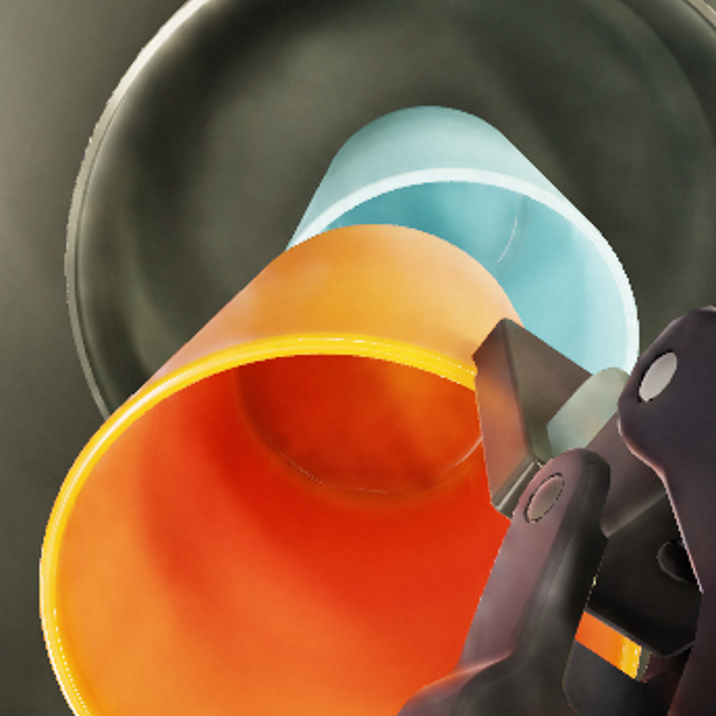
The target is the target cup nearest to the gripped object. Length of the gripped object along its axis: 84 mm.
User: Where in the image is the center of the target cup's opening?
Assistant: [447, 348]
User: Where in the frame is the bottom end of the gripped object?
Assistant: [376, 363]
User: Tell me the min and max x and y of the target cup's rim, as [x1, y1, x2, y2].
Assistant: [268, 180, 626, 503]
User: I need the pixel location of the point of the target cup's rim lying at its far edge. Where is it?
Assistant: [461, 503]
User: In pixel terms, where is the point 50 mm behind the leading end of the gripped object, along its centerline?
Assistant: [354, 494]
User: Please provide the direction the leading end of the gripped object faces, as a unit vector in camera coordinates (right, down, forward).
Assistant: [0.11, -0.27, 0.96]
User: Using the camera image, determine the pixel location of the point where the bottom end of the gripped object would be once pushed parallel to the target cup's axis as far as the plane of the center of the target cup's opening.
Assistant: [373, 295]
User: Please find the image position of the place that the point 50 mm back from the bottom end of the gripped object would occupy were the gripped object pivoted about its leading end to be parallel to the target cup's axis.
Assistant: [382, 514]
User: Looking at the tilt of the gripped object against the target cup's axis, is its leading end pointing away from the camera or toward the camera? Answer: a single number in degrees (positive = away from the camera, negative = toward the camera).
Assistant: 4.2
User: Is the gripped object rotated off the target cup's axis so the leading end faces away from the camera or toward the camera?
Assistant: away
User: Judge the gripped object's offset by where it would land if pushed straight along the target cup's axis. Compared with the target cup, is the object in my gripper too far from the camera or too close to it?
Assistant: It's too close to the camera.
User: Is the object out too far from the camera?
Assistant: No
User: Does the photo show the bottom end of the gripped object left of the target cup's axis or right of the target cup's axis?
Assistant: left
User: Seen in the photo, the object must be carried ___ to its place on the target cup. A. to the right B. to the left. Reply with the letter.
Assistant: A
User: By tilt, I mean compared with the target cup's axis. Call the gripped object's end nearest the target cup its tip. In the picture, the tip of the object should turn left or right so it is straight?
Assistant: left
